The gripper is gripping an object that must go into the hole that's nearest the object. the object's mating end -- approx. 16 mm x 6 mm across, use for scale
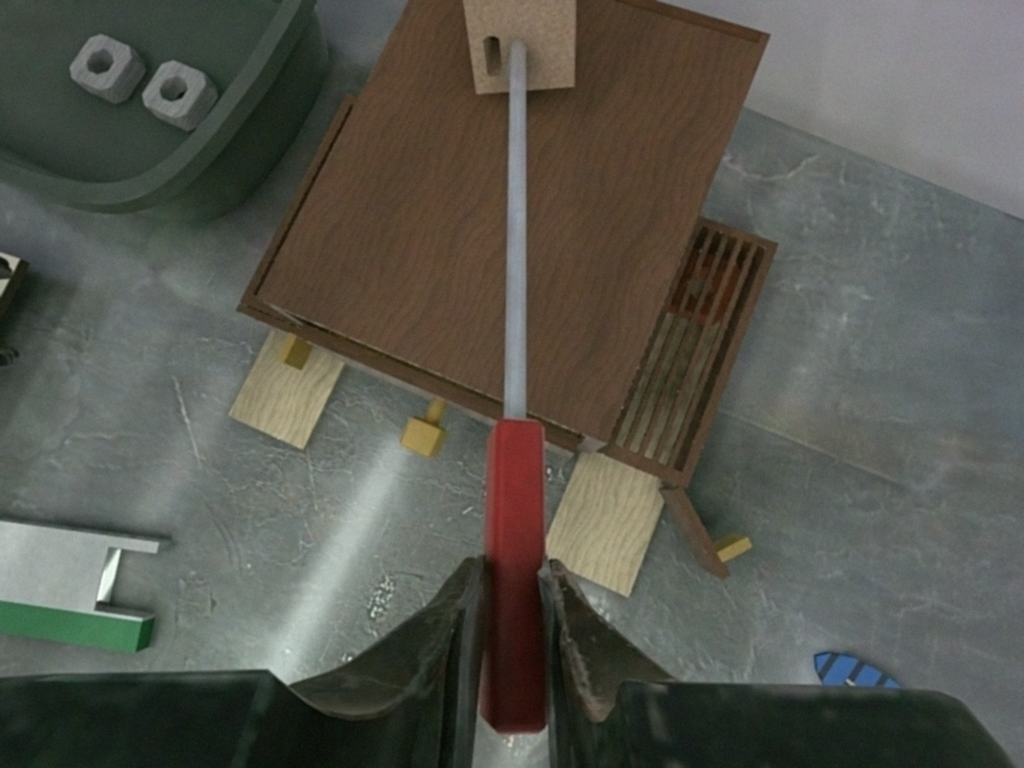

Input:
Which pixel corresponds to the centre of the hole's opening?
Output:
(493, 56)

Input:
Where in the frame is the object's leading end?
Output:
(515, 58)

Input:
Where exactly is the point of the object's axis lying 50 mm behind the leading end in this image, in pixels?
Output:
(514, 143)

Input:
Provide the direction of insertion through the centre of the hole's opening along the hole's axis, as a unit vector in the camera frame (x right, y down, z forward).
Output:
[0.00, -0.86, 0.51]

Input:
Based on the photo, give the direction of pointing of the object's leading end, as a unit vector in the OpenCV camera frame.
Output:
[0.01, -0.91, 0.41]

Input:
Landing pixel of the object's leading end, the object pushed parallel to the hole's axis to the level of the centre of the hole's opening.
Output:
(515, 54)

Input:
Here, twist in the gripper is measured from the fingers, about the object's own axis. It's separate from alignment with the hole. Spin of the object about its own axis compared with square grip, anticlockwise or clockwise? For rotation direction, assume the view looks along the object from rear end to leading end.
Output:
clockwise

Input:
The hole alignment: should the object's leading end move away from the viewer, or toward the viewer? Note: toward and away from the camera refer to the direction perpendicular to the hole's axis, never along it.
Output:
away

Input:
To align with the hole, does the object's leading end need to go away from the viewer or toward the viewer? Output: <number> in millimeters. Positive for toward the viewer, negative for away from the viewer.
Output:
-1.2

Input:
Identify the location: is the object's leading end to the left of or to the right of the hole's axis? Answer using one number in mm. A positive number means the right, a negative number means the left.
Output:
9.6

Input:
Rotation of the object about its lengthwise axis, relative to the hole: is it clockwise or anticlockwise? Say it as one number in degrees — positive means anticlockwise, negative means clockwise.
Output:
-17

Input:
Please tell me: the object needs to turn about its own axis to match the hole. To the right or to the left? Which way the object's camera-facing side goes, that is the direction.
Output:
left

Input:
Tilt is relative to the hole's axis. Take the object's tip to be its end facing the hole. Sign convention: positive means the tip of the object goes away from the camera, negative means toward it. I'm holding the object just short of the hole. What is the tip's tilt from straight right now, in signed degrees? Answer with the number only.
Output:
-6

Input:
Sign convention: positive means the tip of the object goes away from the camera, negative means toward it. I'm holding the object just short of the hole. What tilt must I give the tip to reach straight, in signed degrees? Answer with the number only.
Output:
6

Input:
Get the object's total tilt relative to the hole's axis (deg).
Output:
6°
